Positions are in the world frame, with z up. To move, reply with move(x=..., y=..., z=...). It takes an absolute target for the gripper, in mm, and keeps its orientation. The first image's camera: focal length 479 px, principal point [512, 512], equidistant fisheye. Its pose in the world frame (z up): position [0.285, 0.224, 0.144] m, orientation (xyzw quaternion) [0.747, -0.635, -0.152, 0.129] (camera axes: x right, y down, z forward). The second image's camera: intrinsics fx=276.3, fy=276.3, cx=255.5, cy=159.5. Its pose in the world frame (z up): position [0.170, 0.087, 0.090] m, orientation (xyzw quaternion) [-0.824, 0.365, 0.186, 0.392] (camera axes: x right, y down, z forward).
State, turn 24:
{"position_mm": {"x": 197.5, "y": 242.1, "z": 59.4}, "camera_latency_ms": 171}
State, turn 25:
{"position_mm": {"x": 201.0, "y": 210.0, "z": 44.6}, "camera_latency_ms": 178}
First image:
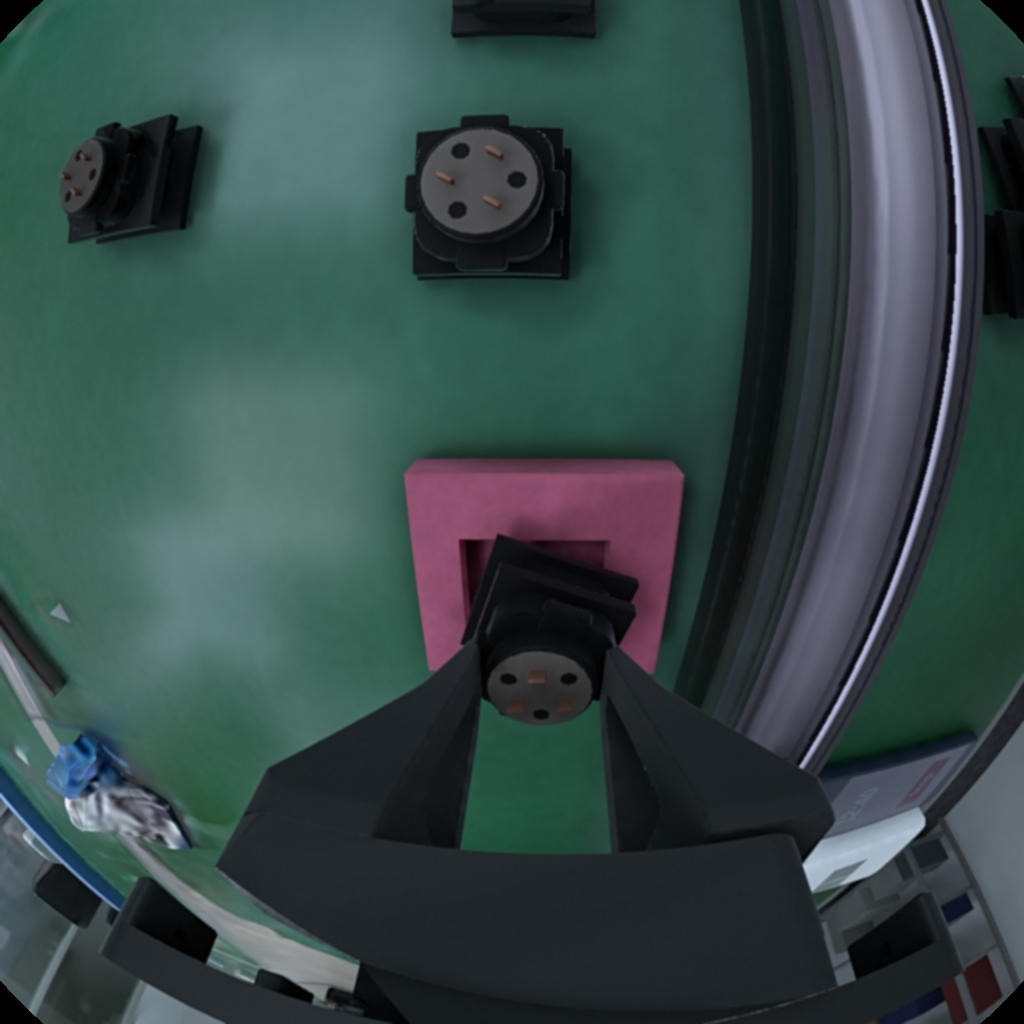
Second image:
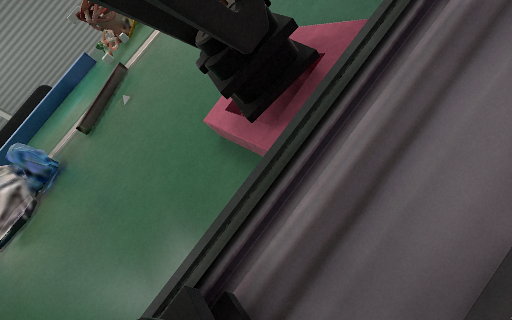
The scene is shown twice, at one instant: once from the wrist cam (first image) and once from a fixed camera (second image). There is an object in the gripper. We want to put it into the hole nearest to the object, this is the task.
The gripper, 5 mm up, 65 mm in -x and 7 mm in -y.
move(x=136.0, y=203.0, z=49.6)
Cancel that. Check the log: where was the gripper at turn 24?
{"x": 197.5, "y": 242.1, "z": 59.4}
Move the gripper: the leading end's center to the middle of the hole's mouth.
move(x=200.2, y=213.8, z=38.4)
